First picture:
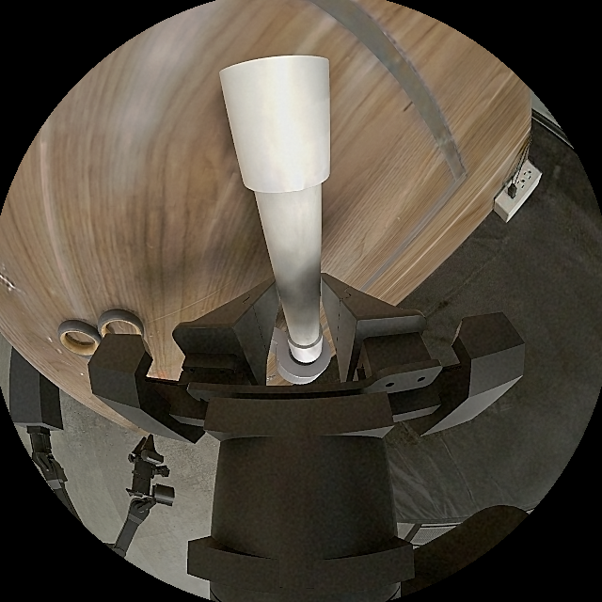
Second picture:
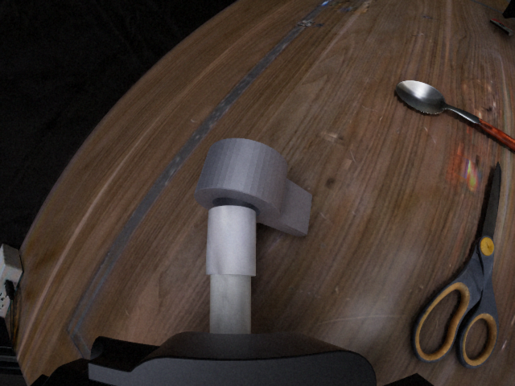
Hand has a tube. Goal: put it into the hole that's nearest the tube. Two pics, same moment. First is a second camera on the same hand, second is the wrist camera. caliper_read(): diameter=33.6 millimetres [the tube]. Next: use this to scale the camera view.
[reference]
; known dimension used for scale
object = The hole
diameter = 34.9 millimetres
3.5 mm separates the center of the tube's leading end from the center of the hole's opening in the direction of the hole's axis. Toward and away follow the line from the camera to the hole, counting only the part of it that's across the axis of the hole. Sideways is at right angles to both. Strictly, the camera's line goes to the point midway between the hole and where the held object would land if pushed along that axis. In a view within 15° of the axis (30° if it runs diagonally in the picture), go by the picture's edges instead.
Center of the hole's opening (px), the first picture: x=304, y=350
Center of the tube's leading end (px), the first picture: x=306, y=348
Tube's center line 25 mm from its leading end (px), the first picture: x=305, y=339
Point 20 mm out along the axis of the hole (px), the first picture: x=307, y=344
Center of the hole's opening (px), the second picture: x=236, y=207
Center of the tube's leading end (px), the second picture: x=232, y=212
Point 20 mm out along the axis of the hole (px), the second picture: x=229, y=234
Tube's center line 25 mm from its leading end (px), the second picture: x=231, y=247
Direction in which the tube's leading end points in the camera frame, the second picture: [0.00, -0.93, 0.37]
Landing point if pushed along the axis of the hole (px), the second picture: x=233, y=208
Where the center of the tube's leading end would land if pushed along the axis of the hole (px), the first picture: x=305, y=349
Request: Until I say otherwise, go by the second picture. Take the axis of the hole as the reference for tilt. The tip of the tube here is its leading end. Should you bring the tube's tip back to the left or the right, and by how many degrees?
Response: The right, 11.6°
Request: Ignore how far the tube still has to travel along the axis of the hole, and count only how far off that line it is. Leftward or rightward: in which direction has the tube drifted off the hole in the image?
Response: Leftward
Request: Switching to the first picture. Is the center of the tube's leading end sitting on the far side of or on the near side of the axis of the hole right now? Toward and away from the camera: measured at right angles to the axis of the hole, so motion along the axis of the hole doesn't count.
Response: Far side
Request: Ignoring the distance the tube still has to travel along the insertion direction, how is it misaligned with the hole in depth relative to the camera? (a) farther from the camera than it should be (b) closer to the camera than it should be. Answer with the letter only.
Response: a
